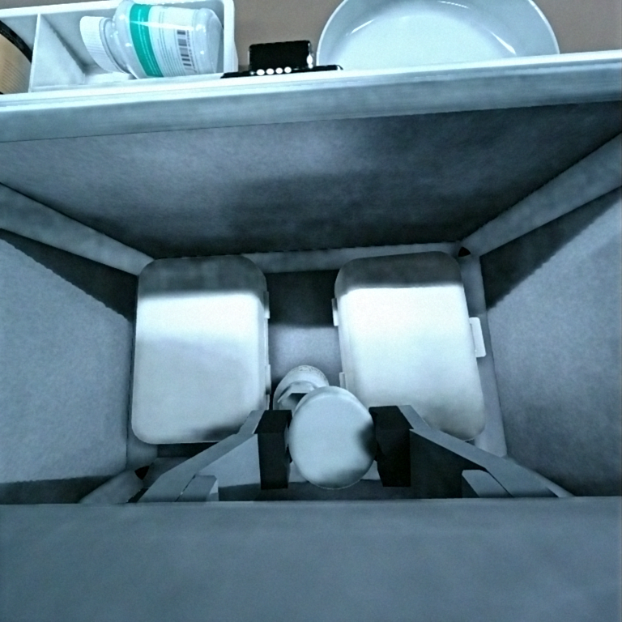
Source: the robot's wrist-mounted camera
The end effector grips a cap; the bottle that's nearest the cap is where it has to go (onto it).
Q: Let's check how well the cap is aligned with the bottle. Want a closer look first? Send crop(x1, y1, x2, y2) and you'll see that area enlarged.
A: crop(220, 330, 420, 530)
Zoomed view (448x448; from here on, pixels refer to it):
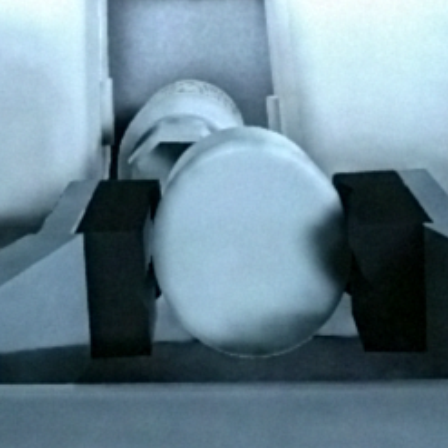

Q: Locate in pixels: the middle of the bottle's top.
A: (178, 190)

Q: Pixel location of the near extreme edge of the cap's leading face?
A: (247, 125)

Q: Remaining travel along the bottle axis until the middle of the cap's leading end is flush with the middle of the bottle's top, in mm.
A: 17.6 mm

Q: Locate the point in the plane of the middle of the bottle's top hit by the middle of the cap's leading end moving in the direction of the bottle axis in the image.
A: (240, 181)

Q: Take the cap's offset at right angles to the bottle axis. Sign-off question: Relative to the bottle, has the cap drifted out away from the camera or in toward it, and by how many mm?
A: In toward the camera, 2.5 mm

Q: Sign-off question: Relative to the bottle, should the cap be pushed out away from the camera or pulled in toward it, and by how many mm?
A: Out away from the camera, 2.5 mm

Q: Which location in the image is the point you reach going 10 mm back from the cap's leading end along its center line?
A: (249, 235)

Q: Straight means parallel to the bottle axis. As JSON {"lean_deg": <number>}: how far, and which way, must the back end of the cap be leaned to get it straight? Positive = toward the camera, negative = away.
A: {"lean_deg": -4}

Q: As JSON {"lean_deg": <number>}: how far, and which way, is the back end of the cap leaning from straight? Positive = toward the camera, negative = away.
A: {"lean_deg": 4}
